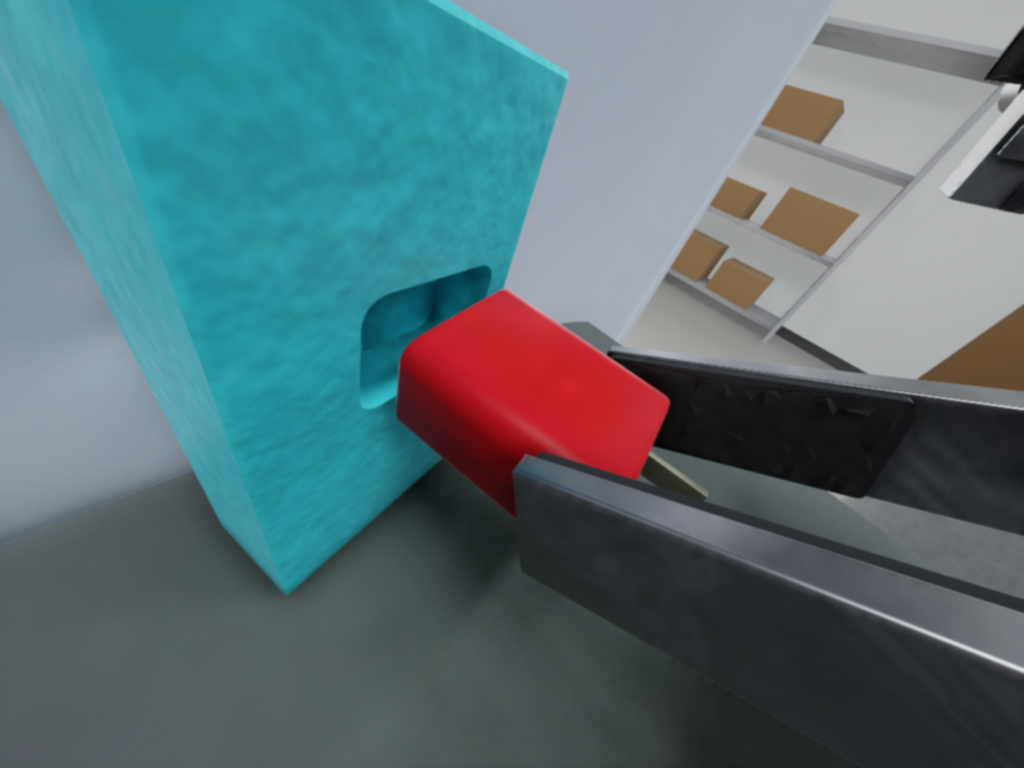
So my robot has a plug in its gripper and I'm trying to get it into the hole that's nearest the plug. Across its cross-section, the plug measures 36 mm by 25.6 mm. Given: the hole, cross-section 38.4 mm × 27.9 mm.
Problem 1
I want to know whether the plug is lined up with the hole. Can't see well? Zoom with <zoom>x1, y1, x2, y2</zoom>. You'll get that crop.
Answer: <zoom>220, 120, 680, 580</zoom>
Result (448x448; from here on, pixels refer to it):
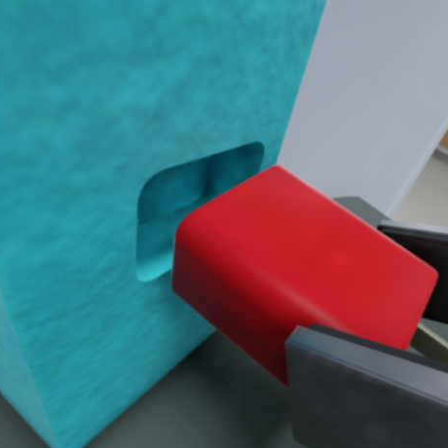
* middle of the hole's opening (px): [206, 208]
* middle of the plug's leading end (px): [226, 223]
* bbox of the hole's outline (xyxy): [135, 137, 268, 289]
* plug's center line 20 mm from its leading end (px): [291, 273]
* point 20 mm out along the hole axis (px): [275, 255]
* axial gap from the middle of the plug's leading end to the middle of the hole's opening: 4 mm
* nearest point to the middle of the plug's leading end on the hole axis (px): [220, 217]
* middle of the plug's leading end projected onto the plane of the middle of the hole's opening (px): [213, 215]

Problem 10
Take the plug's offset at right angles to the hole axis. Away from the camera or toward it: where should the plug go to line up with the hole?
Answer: Toward it

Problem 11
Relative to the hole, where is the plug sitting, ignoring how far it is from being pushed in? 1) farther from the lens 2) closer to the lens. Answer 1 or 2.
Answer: 1

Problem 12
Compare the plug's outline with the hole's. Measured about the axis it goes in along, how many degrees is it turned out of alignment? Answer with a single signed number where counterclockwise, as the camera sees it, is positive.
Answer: +7 degrees

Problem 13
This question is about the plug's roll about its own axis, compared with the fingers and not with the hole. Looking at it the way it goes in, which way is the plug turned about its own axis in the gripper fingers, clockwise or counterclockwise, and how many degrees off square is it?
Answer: 7° counterclockwise

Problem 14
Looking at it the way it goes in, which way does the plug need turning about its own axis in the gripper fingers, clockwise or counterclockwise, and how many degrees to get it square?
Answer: 7° clockwise

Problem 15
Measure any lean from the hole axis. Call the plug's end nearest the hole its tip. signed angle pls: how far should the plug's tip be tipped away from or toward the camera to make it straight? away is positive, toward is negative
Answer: +3°

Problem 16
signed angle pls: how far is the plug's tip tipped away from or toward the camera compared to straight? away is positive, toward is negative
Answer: -3°

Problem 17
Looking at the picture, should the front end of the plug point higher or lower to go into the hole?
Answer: lower
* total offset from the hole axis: 4 mm
